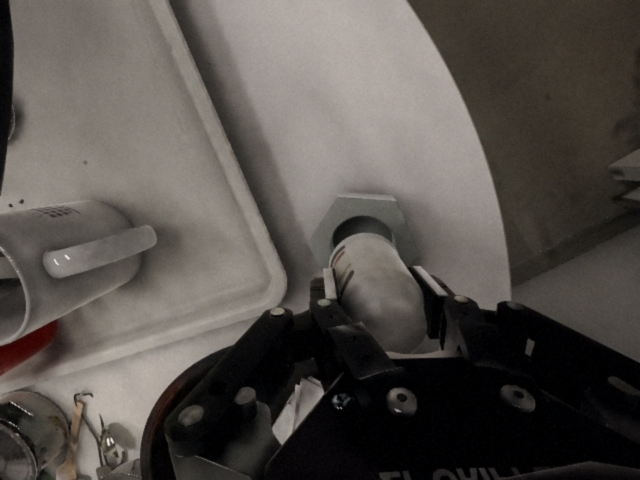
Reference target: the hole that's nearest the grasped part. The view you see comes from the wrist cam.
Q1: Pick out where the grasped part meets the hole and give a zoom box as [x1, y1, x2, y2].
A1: [260, 190, 450, 380]
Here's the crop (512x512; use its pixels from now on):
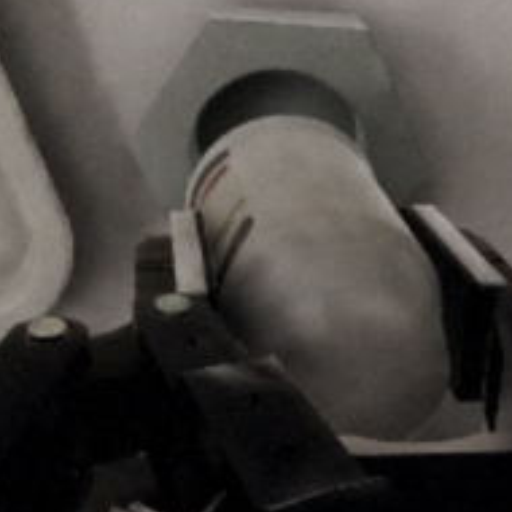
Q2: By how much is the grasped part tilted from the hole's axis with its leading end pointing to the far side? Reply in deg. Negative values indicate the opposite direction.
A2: -4
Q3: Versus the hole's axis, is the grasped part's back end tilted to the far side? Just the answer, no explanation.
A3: yes
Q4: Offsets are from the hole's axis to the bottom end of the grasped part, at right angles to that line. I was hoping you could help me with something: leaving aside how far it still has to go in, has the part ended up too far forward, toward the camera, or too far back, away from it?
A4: back
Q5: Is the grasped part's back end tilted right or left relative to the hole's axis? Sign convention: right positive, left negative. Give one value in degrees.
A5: 9
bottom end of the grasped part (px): (280, 205)
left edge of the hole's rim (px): (188, 157)
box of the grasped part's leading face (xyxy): [185, 113, 374, 290]
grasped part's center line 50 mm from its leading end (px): (328, 317)
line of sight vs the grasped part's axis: 25°
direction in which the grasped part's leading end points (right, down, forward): [-0.03, -0.30, 0.95]
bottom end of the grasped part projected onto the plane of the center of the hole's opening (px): (279, 171)
